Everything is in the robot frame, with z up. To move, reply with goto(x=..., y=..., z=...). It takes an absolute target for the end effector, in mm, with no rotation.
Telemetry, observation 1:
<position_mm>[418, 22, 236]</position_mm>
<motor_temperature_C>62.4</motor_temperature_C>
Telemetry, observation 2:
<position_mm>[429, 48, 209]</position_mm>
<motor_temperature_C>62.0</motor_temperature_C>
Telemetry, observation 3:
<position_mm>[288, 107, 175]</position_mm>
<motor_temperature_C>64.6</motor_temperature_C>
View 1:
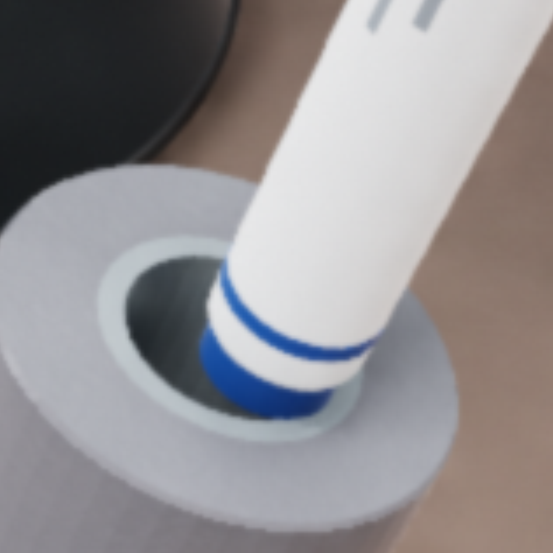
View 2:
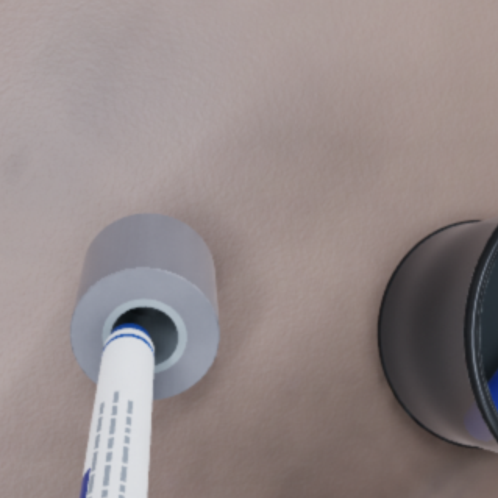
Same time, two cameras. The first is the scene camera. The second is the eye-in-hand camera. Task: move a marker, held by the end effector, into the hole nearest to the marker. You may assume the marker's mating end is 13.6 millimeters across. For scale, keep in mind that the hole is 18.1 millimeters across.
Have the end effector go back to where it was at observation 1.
goto(x=418, y=22, z=236)

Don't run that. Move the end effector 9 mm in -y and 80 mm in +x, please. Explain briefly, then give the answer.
Now at [288, 107, 175]
Move by [80, -9, 0]
x: 288 + 80 = 368
y: 107 - 9 = 98
z: 175 + 0 = 175
=> goto(x=368, y=98, z=175)
